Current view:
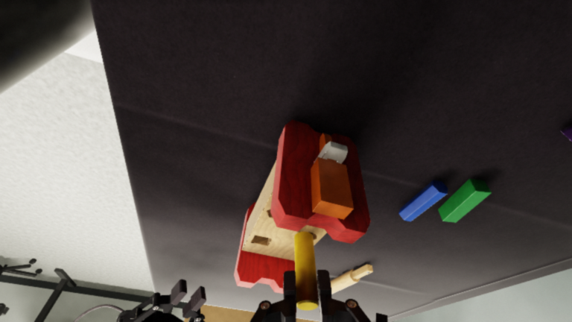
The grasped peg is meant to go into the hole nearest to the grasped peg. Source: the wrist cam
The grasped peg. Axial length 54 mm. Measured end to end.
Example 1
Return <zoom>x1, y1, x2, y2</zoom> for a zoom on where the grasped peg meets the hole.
<zoom>240, 180, 360, 300</zoom>
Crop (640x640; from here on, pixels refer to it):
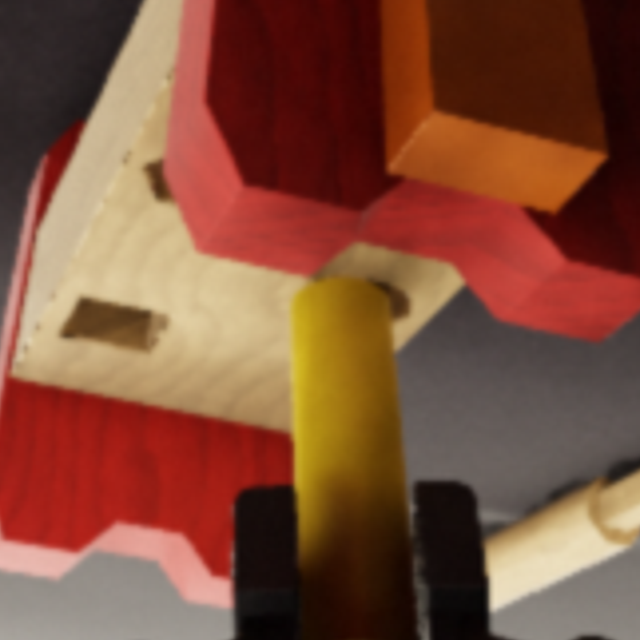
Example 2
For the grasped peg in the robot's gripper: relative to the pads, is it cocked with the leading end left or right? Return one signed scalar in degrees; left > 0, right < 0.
0
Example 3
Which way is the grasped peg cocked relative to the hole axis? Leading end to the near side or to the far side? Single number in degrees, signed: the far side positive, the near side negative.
+7
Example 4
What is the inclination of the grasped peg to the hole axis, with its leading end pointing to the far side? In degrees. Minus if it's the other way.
+7
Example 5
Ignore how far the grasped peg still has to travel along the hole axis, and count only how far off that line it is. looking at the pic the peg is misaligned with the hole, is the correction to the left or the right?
to the right
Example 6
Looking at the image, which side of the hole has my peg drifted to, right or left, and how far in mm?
Left, 3 mm
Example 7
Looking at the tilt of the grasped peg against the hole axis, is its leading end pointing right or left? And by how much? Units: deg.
Left, 4 degrees
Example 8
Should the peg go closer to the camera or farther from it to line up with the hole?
Farther
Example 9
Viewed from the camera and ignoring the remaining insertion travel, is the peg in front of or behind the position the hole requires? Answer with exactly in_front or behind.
in_front
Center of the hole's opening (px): (360, 304)
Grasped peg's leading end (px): (339, 301)
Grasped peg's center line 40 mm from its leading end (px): (355, 562)
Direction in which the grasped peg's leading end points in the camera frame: [0.00, -0.64, 0.77]
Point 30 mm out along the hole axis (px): (359, 499)
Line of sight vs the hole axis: 64 degrees
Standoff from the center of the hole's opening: 2 mm
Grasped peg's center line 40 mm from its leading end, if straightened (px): (335, 576)
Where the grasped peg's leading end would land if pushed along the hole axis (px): (340, 292)
